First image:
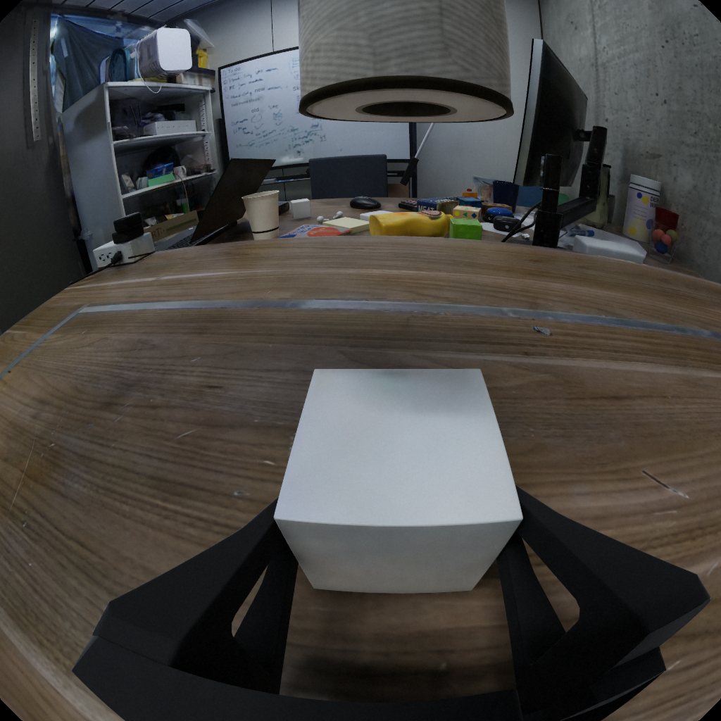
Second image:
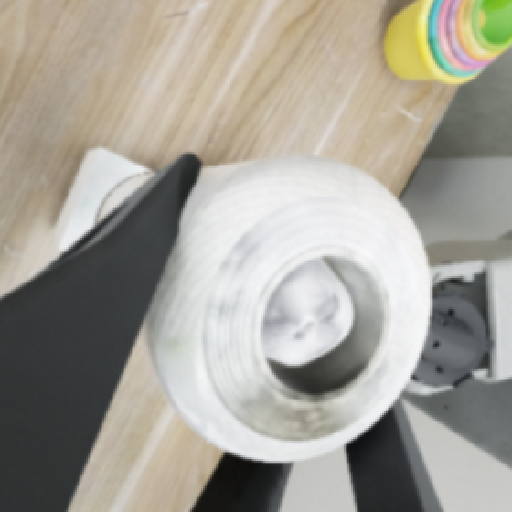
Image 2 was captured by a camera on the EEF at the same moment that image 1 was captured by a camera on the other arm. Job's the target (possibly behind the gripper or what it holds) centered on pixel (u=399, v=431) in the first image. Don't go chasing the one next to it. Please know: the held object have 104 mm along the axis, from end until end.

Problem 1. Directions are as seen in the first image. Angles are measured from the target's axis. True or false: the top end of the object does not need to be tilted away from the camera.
True
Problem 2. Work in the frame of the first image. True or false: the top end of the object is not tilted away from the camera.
False
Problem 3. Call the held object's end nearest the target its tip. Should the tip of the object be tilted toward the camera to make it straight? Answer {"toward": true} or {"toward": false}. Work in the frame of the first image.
{"toward": false}
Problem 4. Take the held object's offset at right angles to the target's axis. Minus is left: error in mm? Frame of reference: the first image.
1.5 mm
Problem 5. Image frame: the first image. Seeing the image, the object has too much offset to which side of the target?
The right
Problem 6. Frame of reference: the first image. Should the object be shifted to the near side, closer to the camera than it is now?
Yes
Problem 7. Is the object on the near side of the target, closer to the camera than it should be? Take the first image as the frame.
No
